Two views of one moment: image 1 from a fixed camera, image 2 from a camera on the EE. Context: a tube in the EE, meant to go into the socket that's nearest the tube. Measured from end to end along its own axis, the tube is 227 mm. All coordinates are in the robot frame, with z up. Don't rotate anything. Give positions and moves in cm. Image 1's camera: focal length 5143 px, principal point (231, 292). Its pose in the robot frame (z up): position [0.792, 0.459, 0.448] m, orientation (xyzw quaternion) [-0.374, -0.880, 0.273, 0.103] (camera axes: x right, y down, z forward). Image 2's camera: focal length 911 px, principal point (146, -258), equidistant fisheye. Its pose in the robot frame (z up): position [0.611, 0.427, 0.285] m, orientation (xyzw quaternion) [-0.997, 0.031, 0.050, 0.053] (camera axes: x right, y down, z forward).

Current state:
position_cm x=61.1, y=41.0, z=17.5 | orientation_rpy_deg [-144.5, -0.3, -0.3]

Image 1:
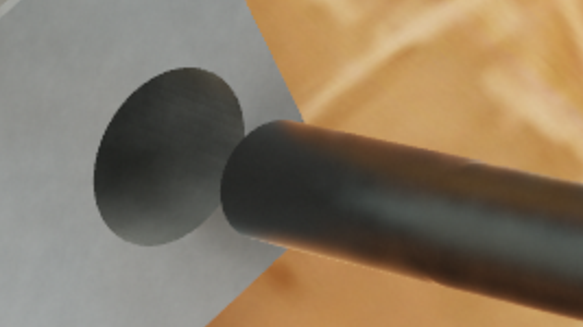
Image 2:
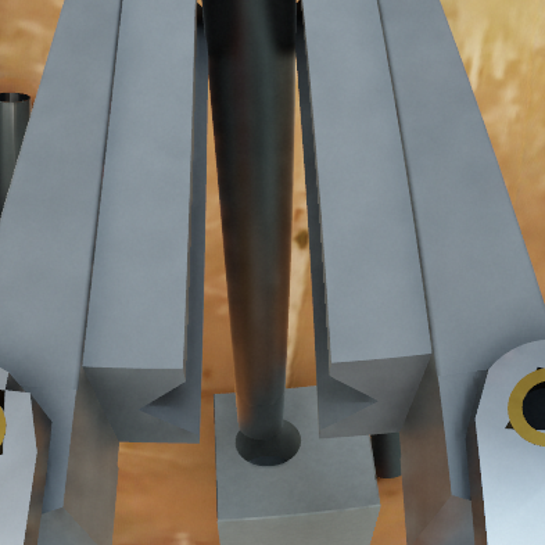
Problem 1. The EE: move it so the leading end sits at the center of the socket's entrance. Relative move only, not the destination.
x=0.2, y=-1.1, z=-0.5
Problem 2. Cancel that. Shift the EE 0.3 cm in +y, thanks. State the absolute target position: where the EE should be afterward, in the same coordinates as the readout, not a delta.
x=61.1, y=41.3, z=17.5
